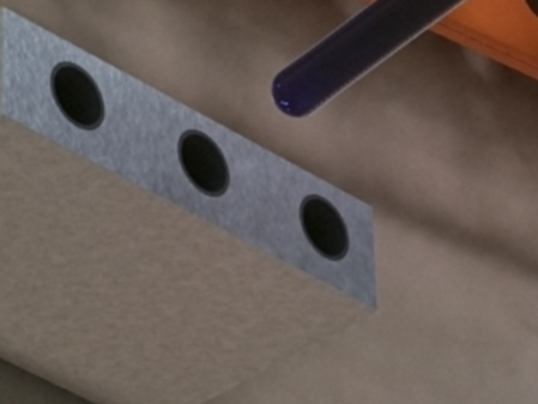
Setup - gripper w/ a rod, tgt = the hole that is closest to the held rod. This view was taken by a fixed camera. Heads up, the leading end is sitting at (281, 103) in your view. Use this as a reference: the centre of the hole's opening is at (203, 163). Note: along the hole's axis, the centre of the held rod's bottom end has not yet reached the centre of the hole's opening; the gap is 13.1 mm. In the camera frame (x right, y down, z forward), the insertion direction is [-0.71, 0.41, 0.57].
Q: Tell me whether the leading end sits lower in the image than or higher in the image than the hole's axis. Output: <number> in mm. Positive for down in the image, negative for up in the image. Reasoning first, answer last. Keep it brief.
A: Leading end at (281, 103), hole at (203, 163)
Gap along the axis ≈ 13.1 mm
Pushed straight in, it lands at (203, 147)
Its miss has a component of 13.9 px up in the image
Scale that way ≈ 8.38 px/mm
Offset = 13.9 / 8.38 = 1.7 mm
Answer: -1.7

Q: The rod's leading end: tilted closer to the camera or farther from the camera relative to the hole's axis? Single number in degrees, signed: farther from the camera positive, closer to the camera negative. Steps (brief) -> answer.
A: If it were straight, the rod would be seen about 56° from end-on
It's seen about 50° from end-on
Its tail end leans 56 - 50 = 6° closer to the camera, so its leading end points farther from the camera
Answer: +6

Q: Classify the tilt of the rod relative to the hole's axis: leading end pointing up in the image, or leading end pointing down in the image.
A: down

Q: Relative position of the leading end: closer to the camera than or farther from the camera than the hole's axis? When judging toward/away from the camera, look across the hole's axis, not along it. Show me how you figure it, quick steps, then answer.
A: Leading end at (281, 103), hole at (203, 163)
Gap along the axis ≈ 13.1 mm
Pushed straight in, it lands at (203, 147)
Its miss has a component of 7.2 px farther from the camera
Scale that way ≈ 4.88 px/mm
Offset = 7.2 / 4.88 = 1.5 mm
Answer: farther
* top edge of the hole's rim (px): (187, 135)
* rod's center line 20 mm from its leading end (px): (388, 23)
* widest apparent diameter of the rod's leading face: 47 px
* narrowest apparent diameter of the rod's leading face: 30 px
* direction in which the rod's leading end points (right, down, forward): [-0.61, 0.46, 0.65]
